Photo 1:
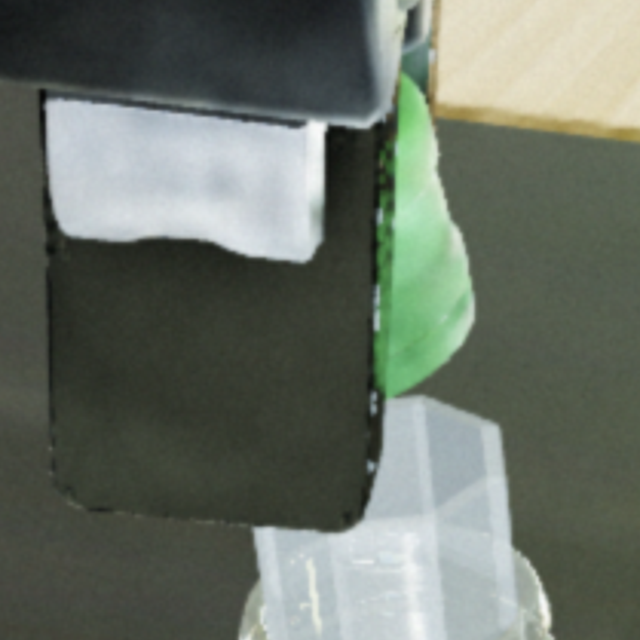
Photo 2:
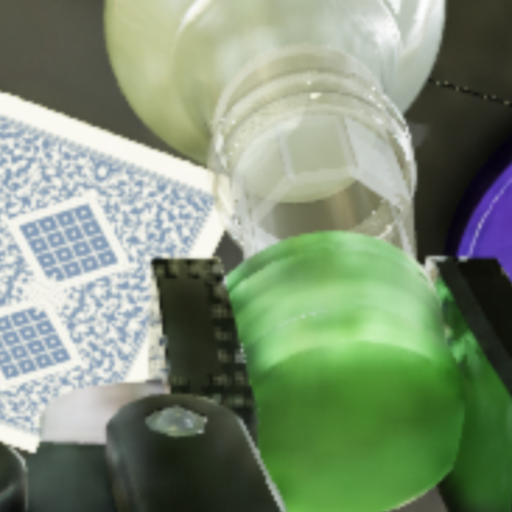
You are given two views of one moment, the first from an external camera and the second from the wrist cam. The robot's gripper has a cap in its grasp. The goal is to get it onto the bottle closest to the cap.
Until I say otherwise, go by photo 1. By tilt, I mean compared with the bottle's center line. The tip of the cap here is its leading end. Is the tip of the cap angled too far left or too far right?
Too far right
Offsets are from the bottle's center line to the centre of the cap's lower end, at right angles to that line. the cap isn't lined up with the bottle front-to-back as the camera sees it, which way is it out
back, away from the camera
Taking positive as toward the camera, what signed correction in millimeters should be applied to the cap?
+3 mm
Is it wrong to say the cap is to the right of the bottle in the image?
Yes
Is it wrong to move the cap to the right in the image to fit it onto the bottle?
No
